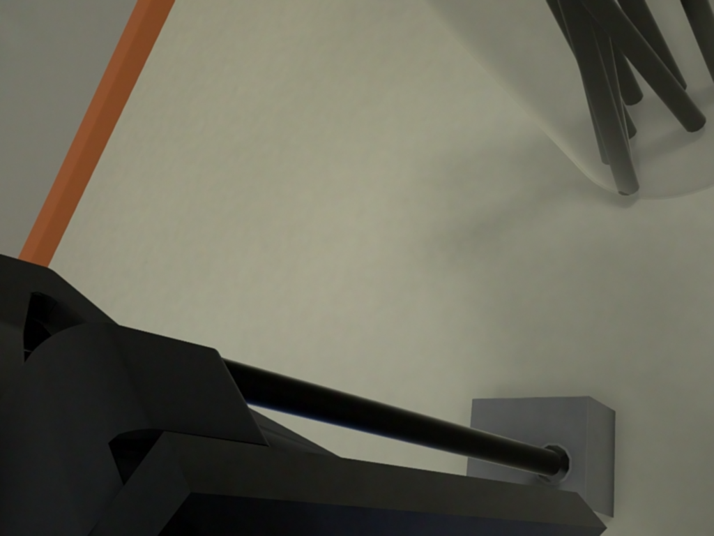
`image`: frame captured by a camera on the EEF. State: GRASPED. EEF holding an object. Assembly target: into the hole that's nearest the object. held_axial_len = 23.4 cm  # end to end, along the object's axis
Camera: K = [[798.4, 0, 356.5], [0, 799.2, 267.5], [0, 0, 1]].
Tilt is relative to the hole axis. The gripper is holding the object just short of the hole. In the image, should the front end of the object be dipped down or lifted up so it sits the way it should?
down
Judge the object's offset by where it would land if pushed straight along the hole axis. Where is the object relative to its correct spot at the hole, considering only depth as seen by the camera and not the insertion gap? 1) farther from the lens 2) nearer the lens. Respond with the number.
2
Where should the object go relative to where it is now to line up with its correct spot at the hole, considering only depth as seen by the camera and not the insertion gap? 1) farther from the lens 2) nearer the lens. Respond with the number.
1
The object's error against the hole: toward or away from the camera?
Toward
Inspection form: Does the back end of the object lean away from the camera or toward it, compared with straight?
The back end leans 4.3° away from the camera.
